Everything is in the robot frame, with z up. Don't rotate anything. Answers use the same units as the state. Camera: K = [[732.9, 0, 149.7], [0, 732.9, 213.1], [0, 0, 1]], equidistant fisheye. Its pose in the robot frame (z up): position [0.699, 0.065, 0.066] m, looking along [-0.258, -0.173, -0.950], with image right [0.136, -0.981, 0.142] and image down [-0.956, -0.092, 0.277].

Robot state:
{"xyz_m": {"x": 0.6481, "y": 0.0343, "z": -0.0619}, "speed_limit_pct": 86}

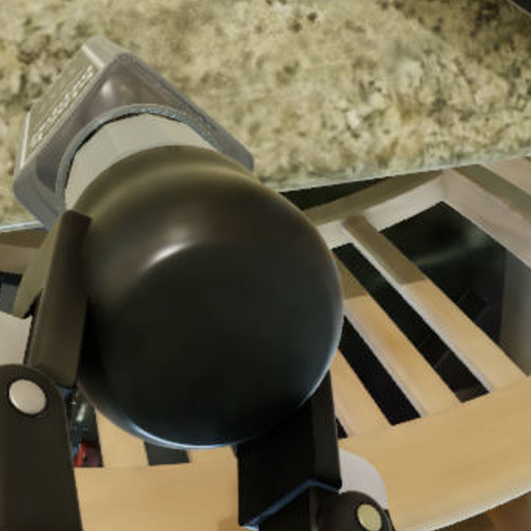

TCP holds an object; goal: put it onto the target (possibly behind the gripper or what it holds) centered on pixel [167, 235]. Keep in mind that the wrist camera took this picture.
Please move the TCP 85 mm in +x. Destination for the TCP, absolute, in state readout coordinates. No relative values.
{"x": 0.7331, "y": 0.0343, "z": -0.0619}

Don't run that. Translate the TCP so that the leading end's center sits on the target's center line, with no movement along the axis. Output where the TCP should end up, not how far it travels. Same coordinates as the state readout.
{"x": 0.6509, "y": 0.0352, "z": -0.0619}
